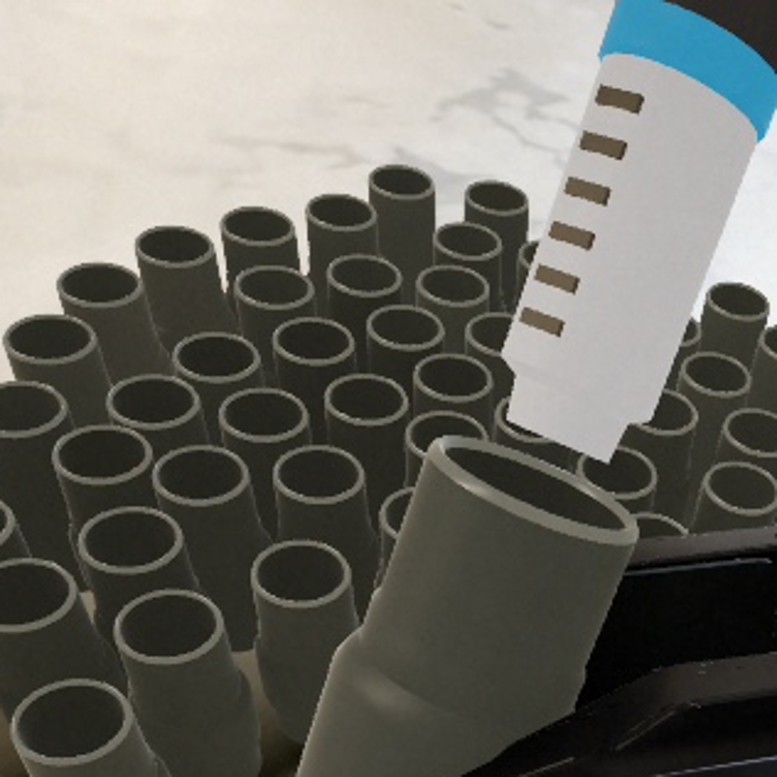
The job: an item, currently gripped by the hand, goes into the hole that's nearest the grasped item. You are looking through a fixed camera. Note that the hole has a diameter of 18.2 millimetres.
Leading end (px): (557, 441)
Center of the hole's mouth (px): (539, 483)
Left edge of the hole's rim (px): (444, 443)
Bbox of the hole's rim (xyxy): [444, 440, 629, 528]
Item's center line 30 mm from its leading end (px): (680, 103)
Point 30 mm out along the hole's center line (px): (664, 146)
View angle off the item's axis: 89.4°
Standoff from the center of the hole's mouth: 4.2 mm
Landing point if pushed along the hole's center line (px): (541, 484)
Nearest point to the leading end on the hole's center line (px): (555, 440)

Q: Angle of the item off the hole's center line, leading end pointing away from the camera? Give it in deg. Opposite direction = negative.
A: -9.3
